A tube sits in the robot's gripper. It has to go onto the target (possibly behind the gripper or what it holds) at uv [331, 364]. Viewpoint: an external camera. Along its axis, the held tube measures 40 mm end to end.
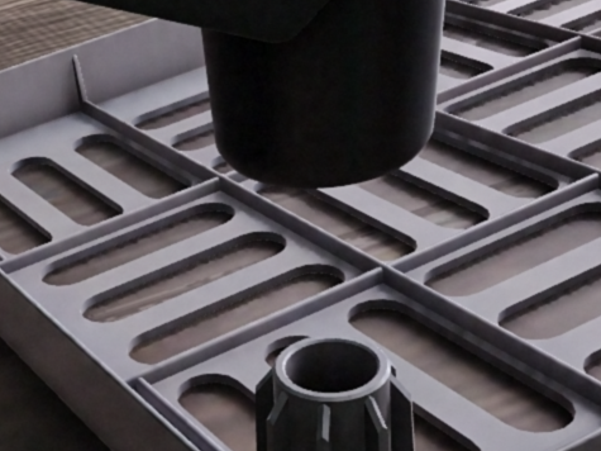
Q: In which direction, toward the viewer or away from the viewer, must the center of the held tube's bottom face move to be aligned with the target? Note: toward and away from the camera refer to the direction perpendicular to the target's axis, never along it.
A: away
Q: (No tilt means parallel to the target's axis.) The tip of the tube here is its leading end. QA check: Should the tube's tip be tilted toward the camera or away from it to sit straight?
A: The tip should be tilted 3.1° toward the camera.
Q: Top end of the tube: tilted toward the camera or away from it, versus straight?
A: Toward
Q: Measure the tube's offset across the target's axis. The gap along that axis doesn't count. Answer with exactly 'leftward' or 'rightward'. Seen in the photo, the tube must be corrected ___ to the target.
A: rightward
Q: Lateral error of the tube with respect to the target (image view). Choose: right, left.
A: Left
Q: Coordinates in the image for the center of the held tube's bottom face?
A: (321, 140)
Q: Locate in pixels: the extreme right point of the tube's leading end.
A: (432, 133)
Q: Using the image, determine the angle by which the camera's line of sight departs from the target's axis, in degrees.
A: 54.6°
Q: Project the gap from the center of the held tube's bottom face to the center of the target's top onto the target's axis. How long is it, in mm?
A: 31.7 mm
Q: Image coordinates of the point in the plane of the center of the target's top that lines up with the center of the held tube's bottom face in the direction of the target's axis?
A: (326, 377)
